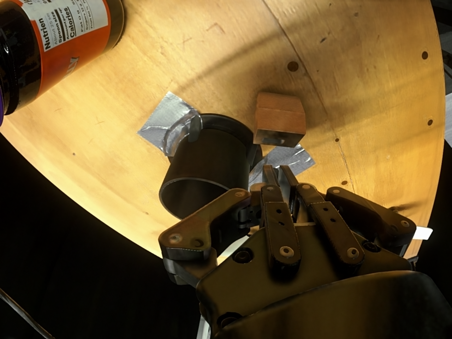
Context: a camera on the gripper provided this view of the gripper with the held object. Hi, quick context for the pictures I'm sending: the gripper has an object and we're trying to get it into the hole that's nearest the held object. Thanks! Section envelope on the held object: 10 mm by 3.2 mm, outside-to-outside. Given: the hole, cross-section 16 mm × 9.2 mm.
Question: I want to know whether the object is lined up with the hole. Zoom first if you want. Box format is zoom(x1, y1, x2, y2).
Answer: zoom(230, 100, 330, 200)
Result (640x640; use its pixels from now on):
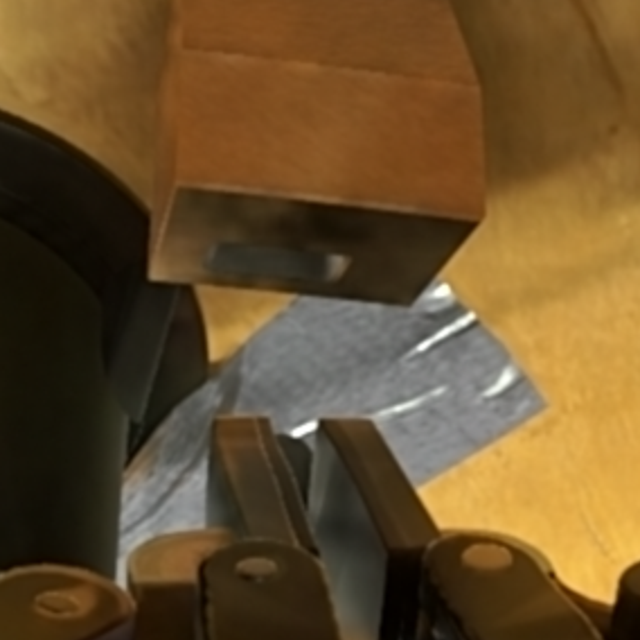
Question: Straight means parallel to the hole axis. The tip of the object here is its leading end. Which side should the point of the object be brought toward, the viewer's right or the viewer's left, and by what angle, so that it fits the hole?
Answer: The viewer's right, 5°
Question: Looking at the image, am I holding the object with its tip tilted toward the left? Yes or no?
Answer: Yes
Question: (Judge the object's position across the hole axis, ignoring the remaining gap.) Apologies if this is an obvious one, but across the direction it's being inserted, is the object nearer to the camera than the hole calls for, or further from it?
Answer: further
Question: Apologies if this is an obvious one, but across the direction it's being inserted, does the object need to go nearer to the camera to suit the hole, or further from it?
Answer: nearer
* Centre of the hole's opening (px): (275, 262)
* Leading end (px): (276, 435)
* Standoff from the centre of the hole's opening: 19.2 mm
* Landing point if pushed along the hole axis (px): (282, 295)
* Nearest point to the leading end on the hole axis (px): (270, 410)
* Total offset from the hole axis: 11.7 mm
